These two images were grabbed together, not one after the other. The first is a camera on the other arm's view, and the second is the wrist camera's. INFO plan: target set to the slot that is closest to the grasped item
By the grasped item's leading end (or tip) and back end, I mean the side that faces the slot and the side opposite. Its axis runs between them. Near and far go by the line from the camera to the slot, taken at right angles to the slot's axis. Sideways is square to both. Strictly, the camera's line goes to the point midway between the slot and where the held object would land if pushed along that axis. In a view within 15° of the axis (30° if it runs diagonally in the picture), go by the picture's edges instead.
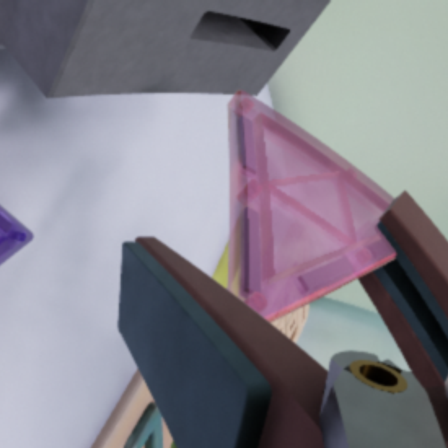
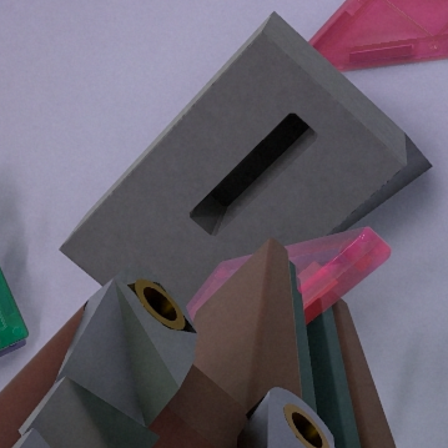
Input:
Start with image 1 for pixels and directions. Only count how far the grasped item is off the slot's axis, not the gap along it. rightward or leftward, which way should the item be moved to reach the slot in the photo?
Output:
rightward

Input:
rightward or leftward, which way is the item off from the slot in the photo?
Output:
leftward
